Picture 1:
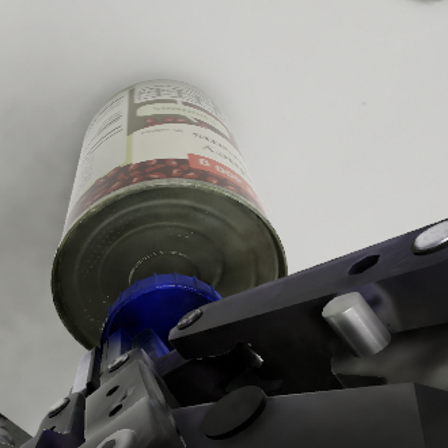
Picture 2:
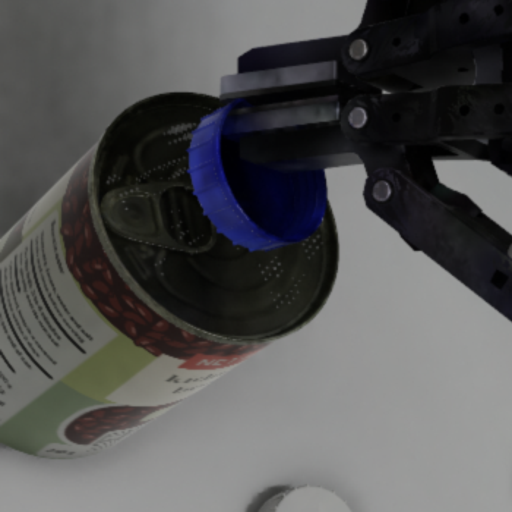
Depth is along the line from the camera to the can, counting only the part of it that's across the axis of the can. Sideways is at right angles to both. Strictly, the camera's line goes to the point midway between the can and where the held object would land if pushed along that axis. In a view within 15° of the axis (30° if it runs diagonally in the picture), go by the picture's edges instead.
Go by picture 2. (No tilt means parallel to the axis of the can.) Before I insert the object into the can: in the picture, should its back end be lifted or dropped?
Lifted

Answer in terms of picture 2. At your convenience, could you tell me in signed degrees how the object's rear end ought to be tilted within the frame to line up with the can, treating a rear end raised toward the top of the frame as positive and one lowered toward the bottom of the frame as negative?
+13°

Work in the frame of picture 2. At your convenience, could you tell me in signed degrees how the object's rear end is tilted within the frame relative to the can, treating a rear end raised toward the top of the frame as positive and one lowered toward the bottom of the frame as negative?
-13°

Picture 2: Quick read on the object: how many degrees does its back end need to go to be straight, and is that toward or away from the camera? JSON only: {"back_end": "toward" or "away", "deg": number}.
{"back_end": "toward", "deg": 6}

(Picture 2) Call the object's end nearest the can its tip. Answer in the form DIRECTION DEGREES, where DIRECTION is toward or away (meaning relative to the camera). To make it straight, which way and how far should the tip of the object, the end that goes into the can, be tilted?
away 6

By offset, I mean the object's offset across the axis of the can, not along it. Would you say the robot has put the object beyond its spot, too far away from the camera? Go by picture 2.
No

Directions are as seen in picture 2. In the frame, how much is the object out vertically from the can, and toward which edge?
3.7 mm, toward the top edge
